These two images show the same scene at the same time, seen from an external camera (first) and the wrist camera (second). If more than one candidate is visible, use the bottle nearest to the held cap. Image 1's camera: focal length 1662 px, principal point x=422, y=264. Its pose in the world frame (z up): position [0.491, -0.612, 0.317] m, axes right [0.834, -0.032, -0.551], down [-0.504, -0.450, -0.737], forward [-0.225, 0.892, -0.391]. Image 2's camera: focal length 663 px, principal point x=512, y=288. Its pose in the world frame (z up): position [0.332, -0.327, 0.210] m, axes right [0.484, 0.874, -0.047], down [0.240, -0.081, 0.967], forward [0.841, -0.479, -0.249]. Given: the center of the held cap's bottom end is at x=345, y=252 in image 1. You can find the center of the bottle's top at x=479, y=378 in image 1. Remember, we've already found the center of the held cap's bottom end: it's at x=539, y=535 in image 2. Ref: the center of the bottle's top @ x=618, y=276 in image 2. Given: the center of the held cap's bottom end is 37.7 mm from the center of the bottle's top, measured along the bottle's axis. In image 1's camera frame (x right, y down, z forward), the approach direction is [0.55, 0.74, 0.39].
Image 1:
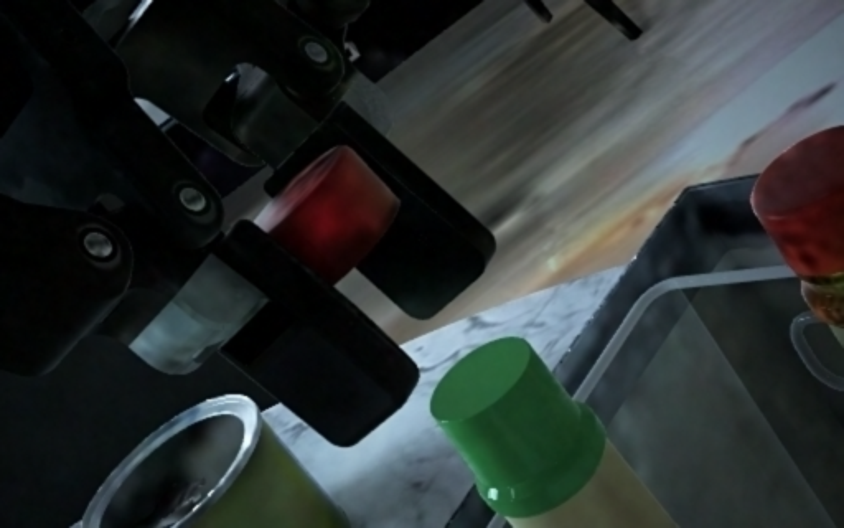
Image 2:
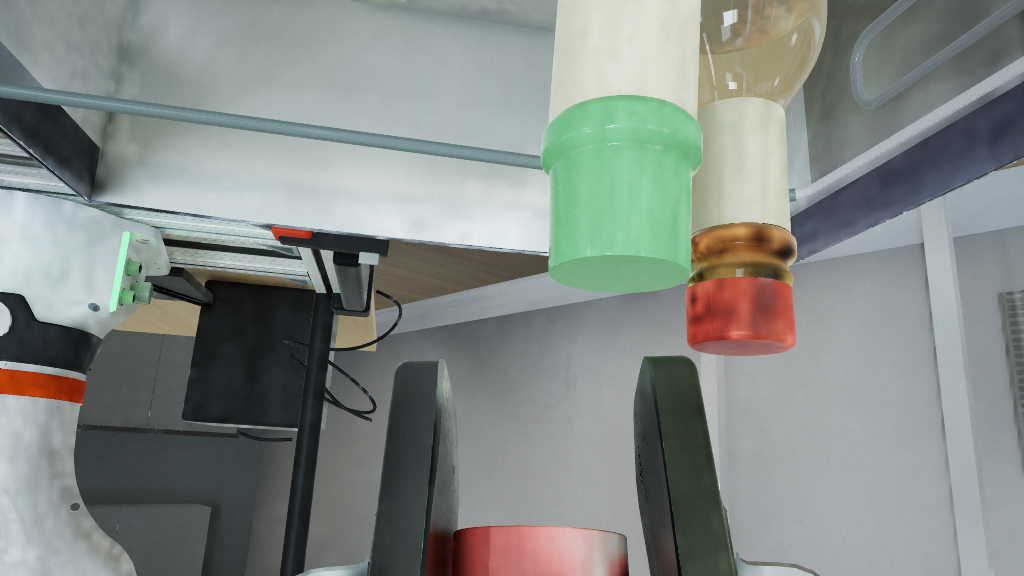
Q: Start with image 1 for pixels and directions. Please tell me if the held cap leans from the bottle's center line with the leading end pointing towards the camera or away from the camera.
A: Towards
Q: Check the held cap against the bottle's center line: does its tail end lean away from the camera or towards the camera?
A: Away
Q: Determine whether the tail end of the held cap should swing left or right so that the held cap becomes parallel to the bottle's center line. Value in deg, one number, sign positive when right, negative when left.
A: 7.3
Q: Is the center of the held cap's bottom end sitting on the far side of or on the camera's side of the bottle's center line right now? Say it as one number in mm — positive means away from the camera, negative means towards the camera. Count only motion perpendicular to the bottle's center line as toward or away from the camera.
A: -9.5
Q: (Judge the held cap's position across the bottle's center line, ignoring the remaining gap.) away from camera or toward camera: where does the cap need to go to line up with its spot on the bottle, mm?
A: away from camera, 9.5 mm
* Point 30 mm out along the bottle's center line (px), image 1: x=383, y=251
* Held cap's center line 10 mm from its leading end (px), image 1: x=302, y=209
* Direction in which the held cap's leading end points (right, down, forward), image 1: [0.68, 0.69, 0.25]
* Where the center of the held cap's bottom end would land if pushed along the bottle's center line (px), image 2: x=548, y=278
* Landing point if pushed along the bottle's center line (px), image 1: x=471, y=416
